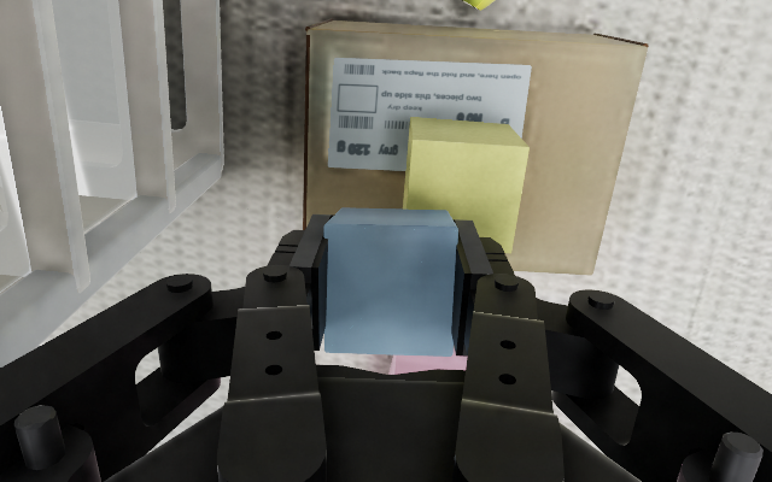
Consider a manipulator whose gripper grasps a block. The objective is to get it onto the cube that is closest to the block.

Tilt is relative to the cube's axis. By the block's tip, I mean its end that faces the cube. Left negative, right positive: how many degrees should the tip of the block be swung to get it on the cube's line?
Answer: 2°

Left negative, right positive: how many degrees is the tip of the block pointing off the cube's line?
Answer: -2°

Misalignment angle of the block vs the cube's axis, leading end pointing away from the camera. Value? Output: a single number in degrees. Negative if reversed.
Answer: 13

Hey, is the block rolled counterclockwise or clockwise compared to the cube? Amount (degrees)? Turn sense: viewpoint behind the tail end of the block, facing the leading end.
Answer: 3° counterclockwise

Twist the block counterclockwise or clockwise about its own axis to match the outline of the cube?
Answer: Clockwise

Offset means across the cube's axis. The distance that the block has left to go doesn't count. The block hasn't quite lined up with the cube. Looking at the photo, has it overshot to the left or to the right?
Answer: It has overshot to the left.

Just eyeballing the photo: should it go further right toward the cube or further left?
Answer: It should go further right.

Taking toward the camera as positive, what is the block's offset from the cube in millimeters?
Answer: -17.7 mm

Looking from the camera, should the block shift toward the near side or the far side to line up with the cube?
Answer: Near side

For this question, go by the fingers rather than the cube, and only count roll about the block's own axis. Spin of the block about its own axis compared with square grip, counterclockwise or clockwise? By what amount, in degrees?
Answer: 1° counterclockwise
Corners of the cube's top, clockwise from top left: (411, 138), (530, 146), (512, 254), (402, 246)
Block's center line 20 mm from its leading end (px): (391, 277)
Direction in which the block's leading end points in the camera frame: [0.04, -0.17, 0.98]
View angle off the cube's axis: 20°
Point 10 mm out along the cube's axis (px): (466, 209)
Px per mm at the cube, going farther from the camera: 3.1
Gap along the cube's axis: 5.5 mm
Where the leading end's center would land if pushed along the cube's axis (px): (393, 254)
